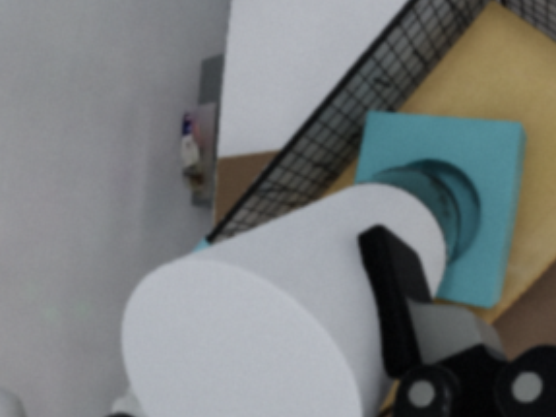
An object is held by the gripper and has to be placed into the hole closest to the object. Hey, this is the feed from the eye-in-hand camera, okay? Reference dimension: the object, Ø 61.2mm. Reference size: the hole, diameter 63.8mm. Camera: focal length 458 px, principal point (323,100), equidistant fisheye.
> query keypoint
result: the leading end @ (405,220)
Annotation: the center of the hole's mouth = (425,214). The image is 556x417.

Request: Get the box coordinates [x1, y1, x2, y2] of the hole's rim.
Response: [374, 159, 480, 269]
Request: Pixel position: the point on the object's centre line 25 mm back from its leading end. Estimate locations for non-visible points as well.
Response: (396,230)
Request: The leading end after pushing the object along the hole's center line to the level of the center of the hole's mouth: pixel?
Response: (412,221)
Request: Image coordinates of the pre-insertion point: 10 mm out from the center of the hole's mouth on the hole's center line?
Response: (420,213)
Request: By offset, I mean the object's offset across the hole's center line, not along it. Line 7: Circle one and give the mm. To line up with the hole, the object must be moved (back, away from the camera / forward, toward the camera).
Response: Forward, toward the camera, 7 mm
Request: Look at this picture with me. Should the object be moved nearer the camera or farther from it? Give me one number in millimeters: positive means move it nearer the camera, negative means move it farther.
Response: +7 mm
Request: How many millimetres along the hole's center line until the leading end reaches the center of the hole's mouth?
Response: Unclear at this size: probably 0 to 26 mm. A closer look would settle it.
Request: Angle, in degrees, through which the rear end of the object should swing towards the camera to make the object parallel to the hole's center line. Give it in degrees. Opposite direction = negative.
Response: -11
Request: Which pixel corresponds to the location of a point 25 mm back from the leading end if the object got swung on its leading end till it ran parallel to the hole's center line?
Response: (388,218)
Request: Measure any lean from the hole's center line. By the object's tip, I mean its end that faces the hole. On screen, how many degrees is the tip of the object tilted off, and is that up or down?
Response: 13°, up
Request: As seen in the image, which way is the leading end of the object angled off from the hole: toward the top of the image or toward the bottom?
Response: top
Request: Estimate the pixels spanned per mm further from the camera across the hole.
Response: 1.7
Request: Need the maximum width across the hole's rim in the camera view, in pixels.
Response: 112 px
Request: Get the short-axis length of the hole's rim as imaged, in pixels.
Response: 104 px
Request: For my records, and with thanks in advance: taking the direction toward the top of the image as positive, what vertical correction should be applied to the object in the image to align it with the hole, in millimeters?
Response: +6 mm
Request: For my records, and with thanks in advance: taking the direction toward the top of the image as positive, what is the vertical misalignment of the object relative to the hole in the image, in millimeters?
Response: -6 mm
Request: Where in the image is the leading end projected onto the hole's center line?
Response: (419,212)
